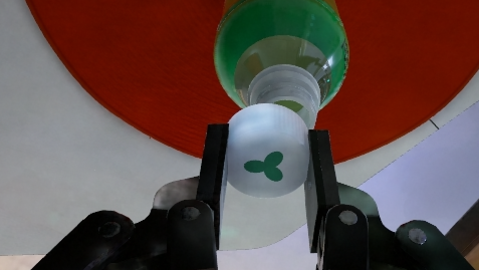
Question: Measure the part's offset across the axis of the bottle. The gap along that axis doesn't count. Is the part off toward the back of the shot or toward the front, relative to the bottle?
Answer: Toward the front

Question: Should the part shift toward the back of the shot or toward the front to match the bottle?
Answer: Toward the back

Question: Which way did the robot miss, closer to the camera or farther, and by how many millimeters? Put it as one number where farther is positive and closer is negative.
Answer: -12.5 mm

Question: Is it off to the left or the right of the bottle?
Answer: left

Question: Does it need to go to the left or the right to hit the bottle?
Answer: right

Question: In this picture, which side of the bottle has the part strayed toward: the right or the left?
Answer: It has strayed toward the left.
